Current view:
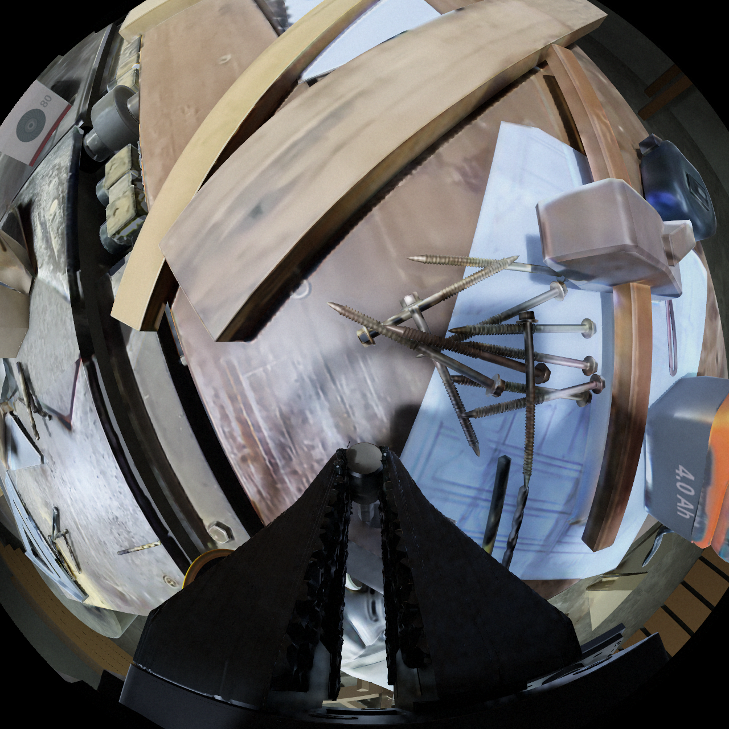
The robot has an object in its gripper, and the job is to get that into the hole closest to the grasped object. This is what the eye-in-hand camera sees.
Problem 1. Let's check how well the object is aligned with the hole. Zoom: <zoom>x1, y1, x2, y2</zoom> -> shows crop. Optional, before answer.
<zoom>290, 410, 440, 560</zoom>
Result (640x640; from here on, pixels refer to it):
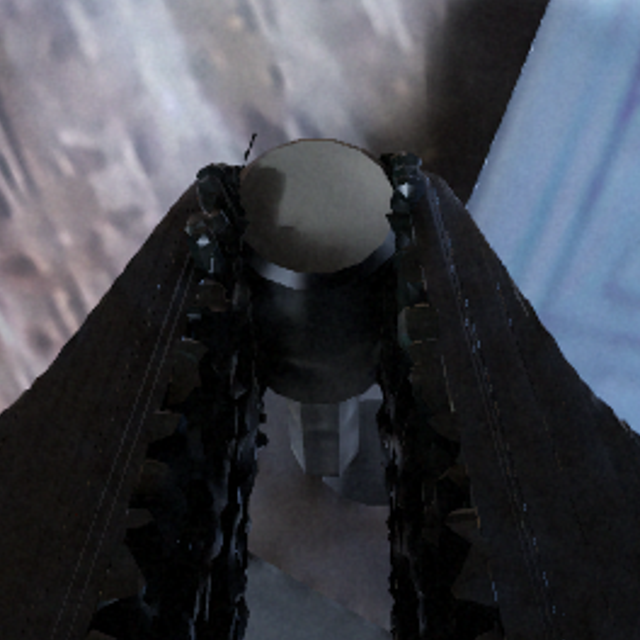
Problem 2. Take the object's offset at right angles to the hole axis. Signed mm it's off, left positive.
5.5 mm
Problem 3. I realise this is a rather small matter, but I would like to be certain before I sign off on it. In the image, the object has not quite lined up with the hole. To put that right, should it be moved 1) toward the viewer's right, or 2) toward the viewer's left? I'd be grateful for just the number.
1
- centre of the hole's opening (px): [380, 451]
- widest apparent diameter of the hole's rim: 134 px
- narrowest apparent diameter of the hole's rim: 106 px
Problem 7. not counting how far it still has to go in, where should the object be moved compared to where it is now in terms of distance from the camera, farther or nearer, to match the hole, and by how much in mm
farther, 2.1 mm
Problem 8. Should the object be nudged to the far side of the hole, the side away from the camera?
Yes
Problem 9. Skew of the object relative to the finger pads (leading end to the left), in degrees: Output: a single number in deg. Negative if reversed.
0.0
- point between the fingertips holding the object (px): [320, 225]
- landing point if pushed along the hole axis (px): [324, 467]
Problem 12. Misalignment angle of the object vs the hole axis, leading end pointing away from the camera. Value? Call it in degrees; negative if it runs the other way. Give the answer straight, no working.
12.2
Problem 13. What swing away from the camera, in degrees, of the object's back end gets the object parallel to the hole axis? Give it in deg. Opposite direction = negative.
12.2
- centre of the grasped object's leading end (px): [324, 452]
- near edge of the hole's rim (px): [380, 506]
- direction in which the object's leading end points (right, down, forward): [0.02, 0.77, 0.64]
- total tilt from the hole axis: 12.2 degrees
